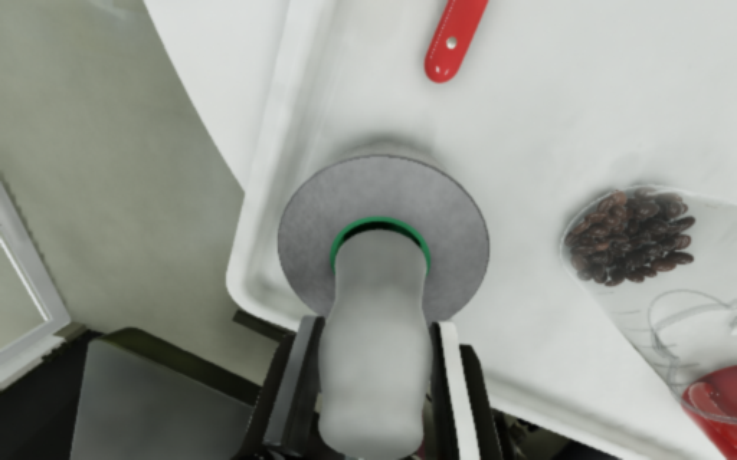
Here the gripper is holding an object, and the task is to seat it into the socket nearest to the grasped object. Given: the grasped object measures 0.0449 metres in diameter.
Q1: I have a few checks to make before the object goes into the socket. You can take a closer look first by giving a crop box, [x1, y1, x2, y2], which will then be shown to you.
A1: [240, 150, 550, 460]
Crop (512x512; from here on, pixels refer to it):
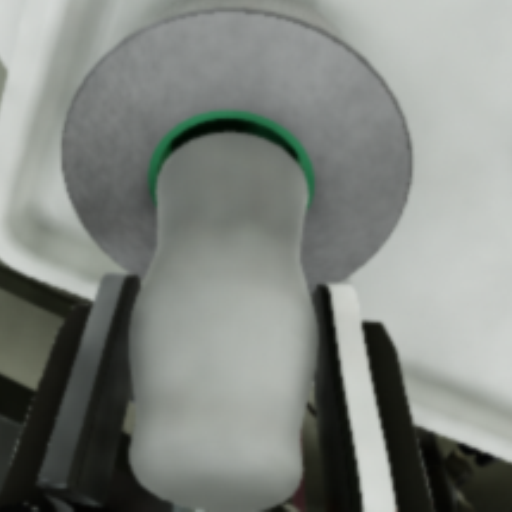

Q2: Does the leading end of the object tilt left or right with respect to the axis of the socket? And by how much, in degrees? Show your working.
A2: Leading end at [231, 194]
50 mm back along its center line: [221, 361]
If it were straight, that would be at [218, 345]
The difference has a component of 4.6 px right
At about 5.19 px/mm, that's 4.6 / 5.19 = 0.9 mm
Its tail end leans asin(0.9 / 50) = 1° that way, so its leading end points left
Answer: left, 1 degree

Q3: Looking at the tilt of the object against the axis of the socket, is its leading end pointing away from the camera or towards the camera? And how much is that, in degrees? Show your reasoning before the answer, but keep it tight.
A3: If it were straight, the object would be seen about 35° from end-on
It's seen about 41° from end-on
Its tail end leans 41 - 35 = 6° away from the camera, so its leading end points towards the camera
Answer: towards, 6 degrees

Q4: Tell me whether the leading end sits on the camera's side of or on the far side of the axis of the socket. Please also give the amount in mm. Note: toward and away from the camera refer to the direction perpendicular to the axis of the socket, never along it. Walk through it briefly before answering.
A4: Leading end at [231, 194], socket at [229, 186]
Gap along the axis ≈ 3.9 mm
Pushed straight in, it lands at [232, 187]
Its miss has a component of 1.0 px away from the camera
Scale that way ≈ 2.71 px/mm
Offset = 1.0 / 2.71 = 0.4 mm
Answer: far side, 0.4 mm

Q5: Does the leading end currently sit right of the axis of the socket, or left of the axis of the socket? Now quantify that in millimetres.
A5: right, 0.7 mm

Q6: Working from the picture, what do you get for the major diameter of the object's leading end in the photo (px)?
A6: 150 px

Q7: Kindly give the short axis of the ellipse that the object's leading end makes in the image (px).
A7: 115 px

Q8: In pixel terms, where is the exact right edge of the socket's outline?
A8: [305, 193]

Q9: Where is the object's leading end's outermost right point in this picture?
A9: [306, 201]

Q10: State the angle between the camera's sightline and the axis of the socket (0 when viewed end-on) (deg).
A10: 34 degrees

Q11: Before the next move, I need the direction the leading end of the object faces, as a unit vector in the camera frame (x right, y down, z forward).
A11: [0.08, -0.53, 0.85]
